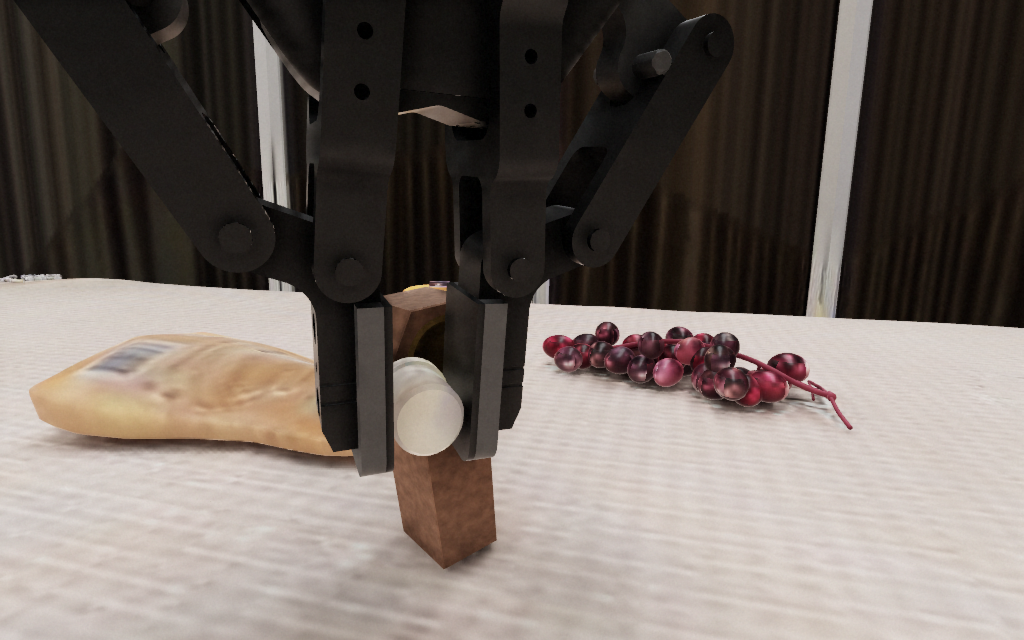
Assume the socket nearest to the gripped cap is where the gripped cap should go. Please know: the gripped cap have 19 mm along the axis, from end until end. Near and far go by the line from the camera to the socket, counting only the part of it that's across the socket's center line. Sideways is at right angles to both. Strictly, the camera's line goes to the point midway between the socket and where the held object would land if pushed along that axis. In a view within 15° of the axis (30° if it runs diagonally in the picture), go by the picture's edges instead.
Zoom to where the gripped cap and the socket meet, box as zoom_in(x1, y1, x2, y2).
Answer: zoom_in(240, 280, 560, 600)
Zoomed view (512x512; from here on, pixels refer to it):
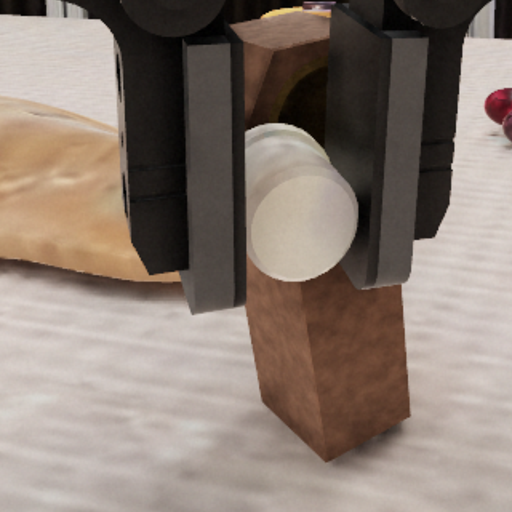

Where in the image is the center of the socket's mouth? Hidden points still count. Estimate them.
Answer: [334, 131]

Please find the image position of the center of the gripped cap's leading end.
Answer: [271, 178]

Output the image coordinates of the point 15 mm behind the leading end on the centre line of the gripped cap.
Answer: [296, 217]

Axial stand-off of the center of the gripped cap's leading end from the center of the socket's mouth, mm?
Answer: 4.4 mm

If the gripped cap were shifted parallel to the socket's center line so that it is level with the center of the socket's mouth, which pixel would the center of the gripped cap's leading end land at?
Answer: [258, 171]

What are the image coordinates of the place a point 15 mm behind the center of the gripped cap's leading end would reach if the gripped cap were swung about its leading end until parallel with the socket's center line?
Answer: [322, 205]

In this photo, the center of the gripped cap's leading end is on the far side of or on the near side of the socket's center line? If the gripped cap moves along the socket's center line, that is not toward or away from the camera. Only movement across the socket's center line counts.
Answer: near side

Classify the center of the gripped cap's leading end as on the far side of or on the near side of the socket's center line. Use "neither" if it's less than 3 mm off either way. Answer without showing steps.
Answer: near side

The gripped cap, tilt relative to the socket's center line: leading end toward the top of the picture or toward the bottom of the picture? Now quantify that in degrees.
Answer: up, 11°

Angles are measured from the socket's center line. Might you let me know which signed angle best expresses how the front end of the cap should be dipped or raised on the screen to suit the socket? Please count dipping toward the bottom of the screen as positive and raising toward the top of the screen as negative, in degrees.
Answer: +11°

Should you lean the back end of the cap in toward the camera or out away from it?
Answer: away

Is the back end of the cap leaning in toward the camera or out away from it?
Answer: toward
